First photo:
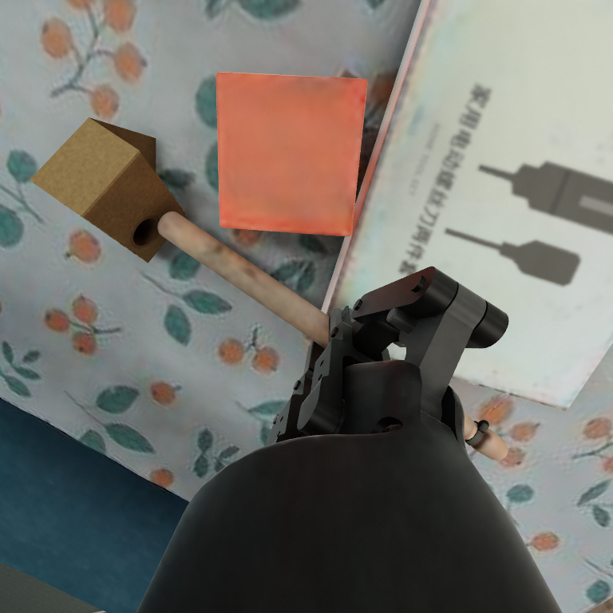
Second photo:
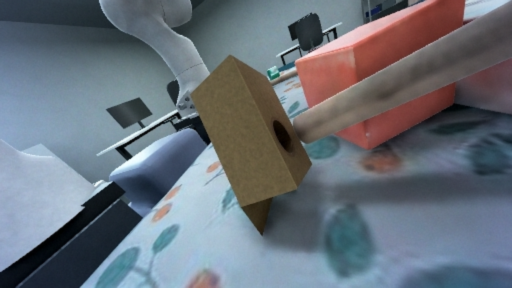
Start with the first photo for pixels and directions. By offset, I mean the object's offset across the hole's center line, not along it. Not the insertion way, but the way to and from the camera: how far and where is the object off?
2.1 mm too far from the camera
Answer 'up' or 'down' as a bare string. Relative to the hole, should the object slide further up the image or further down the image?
down
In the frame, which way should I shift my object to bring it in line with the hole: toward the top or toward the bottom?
bottom
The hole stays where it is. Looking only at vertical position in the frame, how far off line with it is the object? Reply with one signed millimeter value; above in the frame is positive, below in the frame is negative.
+11.8 mm
